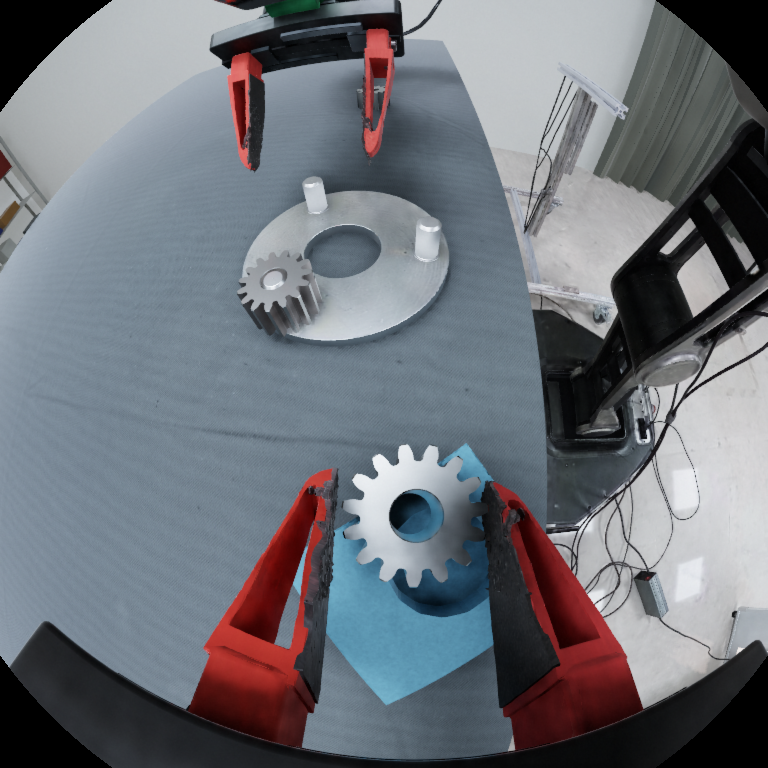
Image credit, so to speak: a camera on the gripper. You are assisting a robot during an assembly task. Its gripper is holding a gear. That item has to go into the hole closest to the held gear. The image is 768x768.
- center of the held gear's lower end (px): (410, 513)
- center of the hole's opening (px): (446, 562)
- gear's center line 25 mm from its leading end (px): (416, 515)
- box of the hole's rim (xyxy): [386, 504, 503, 616]
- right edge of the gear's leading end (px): (468, 511)
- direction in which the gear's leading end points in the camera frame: [0.01, 0.37, 0.93]
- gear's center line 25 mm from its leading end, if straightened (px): (414, 515)
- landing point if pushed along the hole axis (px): (409, 513)

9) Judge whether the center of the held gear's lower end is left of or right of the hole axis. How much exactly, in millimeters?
left, 13.4 mm

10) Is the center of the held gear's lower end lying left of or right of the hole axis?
left

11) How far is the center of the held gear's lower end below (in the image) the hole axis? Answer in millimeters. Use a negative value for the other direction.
-19.0
